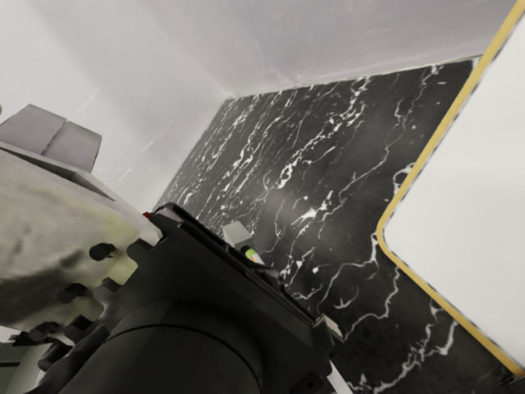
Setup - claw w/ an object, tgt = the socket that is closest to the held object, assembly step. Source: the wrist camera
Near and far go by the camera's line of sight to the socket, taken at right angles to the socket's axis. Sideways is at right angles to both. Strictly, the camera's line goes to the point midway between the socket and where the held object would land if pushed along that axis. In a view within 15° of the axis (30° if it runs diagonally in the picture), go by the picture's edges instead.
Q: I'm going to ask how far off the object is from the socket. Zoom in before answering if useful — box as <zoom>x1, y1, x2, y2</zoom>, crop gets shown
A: <zoom>200, 190, 300, 290</zoom>
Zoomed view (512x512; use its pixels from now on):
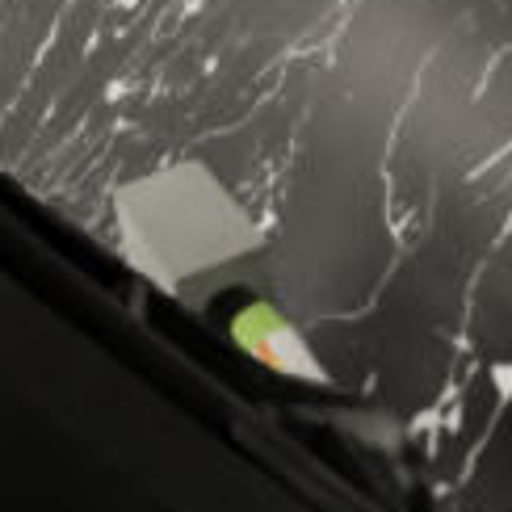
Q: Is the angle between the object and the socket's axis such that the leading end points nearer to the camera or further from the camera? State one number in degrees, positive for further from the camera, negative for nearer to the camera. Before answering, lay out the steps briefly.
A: If it were straight, the object would be seen about 45° from end-on
It's seen about 65° from end-on
Its rear end leans 65 - 45 = 20° further from the camera, so its leading end points nearer to the camera
Final answer: -20
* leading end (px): (250, 317)
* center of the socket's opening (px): (229, 311)
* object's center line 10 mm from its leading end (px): (278, 358)
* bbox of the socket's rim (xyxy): [201, 284, 257, 337]
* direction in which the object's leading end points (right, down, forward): [-0.56, -0.60, 0.57]
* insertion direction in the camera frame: [-0.48, -0.35, 0.80]
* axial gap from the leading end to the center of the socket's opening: 3.2 mm
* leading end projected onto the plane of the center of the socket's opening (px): (243, 307)
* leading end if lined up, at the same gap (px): (236, 320)
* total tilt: 20 degrees
